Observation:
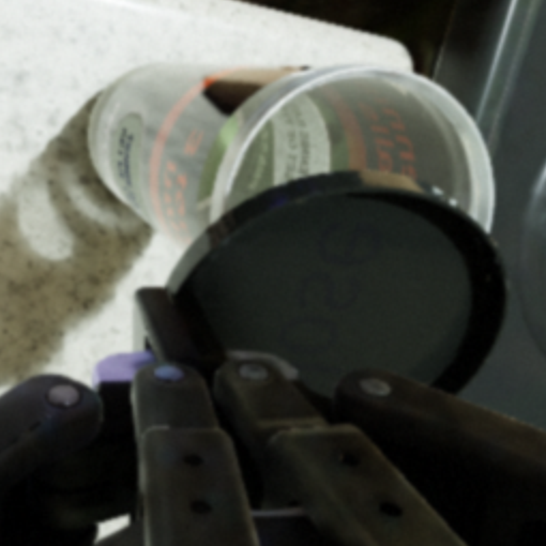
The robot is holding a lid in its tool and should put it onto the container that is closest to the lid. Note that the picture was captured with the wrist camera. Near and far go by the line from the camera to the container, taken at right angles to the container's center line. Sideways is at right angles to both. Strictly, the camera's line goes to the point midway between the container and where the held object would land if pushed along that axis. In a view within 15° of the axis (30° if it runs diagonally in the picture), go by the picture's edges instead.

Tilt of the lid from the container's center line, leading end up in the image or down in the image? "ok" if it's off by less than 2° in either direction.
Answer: Up

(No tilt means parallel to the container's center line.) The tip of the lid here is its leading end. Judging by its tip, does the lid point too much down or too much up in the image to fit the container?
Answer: up

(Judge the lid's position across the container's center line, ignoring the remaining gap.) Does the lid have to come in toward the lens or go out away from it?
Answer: out
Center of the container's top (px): (360, 215)
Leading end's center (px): (320, 315)
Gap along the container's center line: 20.9 mm
